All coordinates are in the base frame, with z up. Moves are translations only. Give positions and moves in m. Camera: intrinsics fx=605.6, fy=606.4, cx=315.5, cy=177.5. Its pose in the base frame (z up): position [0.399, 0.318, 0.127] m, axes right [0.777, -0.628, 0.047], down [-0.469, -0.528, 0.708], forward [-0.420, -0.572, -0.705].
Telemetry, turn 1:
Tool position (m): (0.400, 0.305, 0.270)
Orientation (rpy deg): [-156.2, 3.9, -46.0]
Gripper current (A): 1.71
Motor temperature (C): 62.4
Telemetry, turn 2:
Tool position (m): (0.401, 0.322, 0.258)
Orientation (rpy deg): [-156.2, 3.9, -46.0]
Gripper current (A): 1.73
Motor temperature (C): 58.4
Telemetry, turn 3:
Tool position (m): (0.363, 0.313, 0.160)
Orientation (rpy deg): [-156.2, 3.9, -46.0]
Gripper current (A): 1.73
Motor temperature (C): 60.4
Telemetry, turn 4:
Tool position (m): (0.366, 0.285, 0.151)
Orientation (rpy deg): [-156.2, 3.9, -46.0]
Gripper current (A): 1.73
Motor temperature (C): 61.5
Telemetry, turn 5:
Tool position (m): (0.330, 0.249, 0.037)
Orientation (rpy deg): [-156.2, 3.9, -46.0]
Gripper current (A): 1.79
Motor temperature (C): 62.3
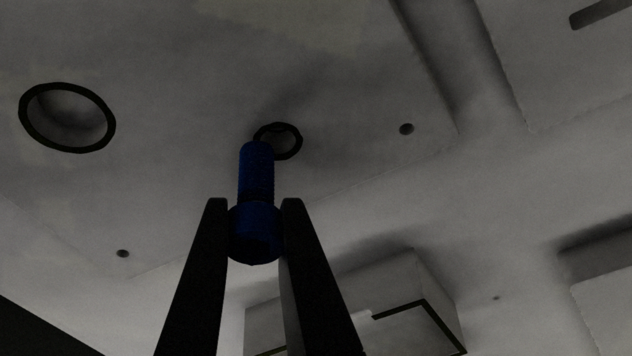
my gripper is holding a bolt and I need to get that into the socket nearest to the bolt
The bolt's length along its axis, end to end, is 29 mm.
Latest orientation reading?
[-156.2, 3.9, -46.0]
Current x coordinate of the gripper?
0.330 m
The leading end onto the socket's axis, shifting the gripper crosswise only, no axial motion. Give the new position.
(0.333, 0.245, 0.037)
